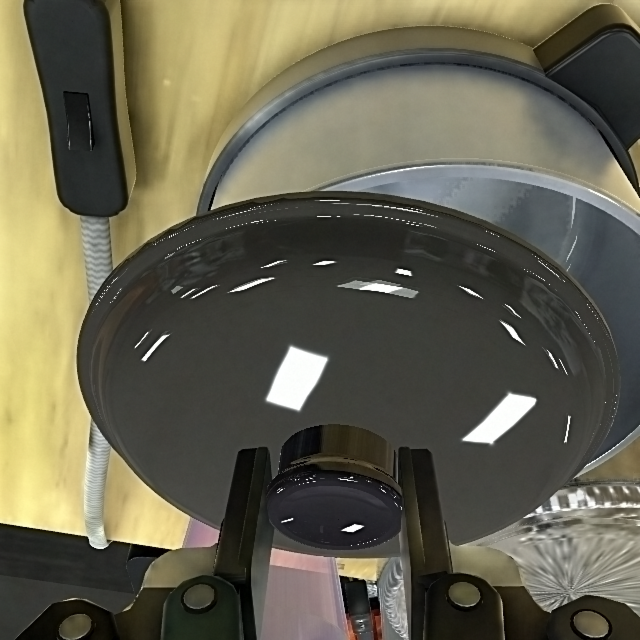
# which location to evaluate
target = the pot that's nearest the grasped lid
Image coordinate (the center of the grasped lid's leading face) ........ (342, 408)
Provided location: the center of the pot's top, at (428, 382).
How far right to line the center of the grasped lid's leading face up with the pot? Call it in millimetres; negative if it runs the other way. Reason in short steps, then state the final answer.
Leading end at (342, 408), pot at (428, 382)
Gap along the axis ≈ 9.9 mm
Pushed straight on, it lands at (341, 375)
Its miss has a component of 85.8 px left
Scale that way ≈ 4.13 px/mm
Offset = 85.8 / 4.13 = 20.8 mm
So: 20.8
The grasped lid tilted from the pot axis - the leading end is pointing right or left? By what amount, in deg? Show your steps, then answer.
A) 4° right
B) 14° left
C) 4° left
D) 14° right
Leading end at (342, 408)
20 mm back along its center line: (337, 482)
If it were straight, that would be at (343, 481)
The difference has a component of 6.0 px left
At about 4.68 px/mm, that's 6.0 / 4.68 = 1.3 mm
Its back end leans asin(1.3 / 20) = 4° that way, so its leading end points right
So: A
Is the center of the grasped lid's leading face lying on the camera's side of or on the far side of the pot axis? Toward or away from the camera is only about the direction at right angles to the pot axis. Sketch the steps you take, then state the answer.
Leading end at (342, 408), pot at (428, 382)
Gap along the axis ≈ 9.9 mm
Pushed straight on, it lands at (341, 375)
Its miss has a component of 11.9 px towards the camera
Scale that way ≈ 2.69 px/mm
Offset = 11.9 / 2.69 = 4.4 mm
So: Camera's side
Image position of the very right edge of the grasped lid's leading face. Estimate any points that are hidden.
(615, 405)
